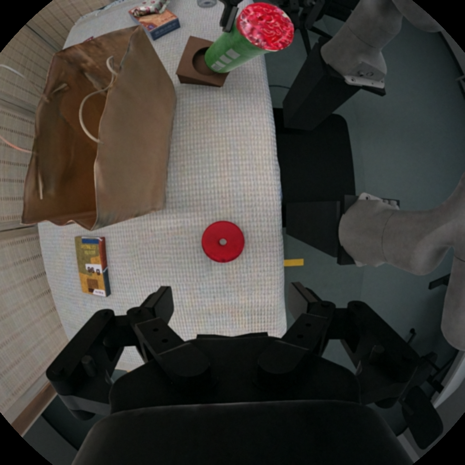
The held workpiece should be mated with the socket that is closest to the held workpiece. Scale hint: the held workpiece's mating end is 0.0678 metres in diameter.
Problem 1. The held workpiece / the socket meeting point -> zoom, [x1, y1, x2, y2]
[140, 0, 280, 140]
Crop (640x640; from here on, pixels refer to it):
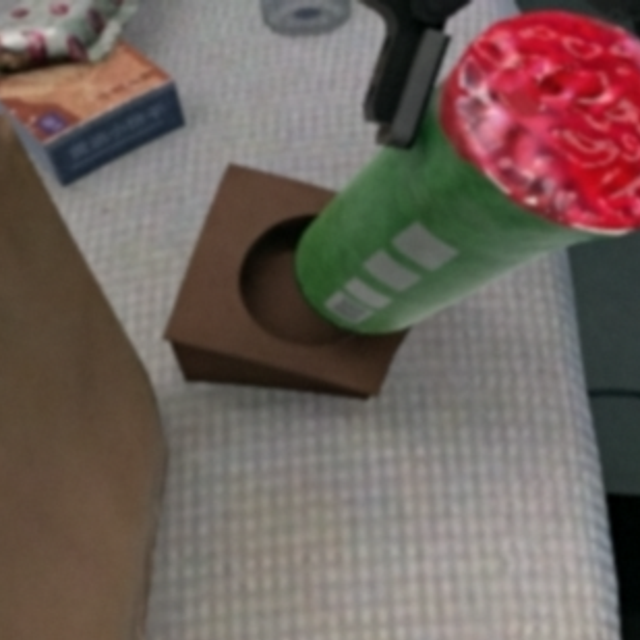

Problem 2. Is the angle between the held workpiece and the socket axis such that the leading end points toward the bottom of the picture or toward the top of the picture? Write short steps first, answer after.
Leading end at [368, 269]
50 mm back along its center line: [401, 243]
If it were straight, that would be at [383, 257]
The difference has a component of 14.4 px toward the top of the picture
At about 2.23 px/mm, that's 14.4 / 2.23 = 6.5 mm
Its back end leans asin(6.5 / 50) = 7° that way, so its leading end points toward the bottom of the picture
Answer: Down

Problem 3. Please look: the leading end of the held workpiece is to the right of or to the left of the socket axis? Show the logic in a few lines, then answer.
Leading end at [368, 269], socket at [314, 279]
Gap along the axis ≈ 23.4 mm
Pushed straight in, it lands at [362, 274]
Its miss has a component of 48.2 px to the right
Scale that way ≈ 2.16 px/mm
Offset = 48.2 / 2.16 = 22.3 mm
Answer: Right

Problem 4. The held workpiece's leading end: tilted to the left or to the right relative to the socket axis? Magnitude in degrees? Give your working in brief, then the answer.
Leading end at [368, 269]
50 mm back along its center line: [401, 243]
If it were straight, that would be at [383, 257]
The difference has a component of 18.3 px to the right
At about 2.53 px/mm, that's 18.3 / 2.53 = 7.2 mm
Its back end leans asin(7.2 / 50) = 8° that way, so its leading end points to the left
Answer: Left, 8 degrees

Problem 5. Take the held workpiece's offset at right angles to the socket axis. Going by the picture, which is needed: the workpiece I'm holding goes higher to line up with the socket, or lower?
lower

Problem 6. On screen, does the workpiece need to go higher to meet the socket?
No
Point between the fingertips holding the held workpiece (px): [517, 179]
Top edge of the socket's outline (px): [312, 213]
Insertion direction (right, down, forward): [-0.17, -0.67, 0.72]
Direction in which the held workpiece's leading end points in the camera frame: [-0.31, -0.55, 0.78]
